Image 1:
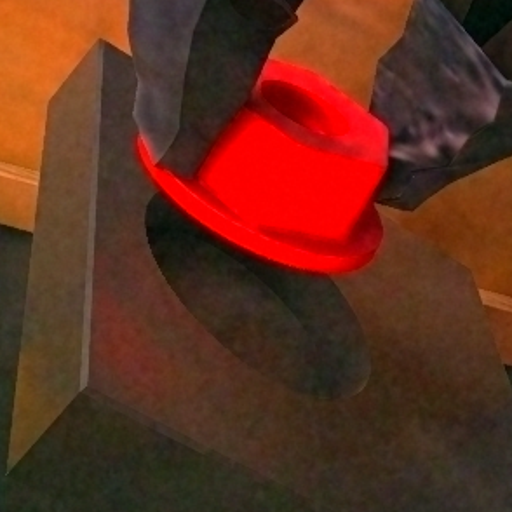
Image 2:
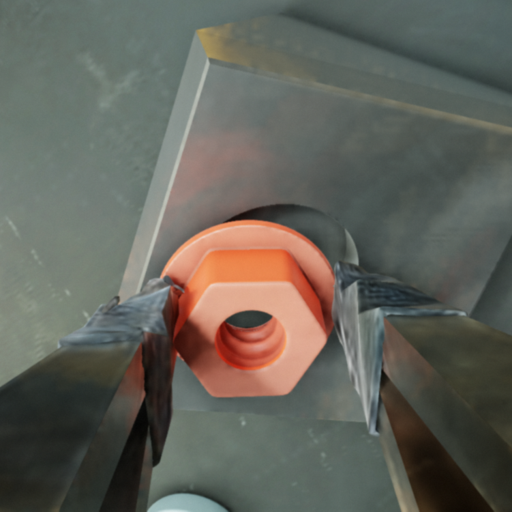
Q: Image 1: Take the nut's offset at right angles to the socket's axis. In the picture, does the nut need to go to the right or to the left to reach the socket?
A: It needs to go to the right.
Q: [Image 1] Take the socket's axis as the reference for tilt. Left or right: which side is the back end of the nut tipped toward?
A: Left
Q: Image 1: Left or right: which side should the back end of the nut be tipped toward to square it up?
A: Right
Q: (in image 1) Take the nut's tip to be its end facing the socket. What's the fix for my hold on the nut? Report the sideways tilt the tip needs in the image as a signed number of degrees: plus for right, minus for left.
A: -11.4°
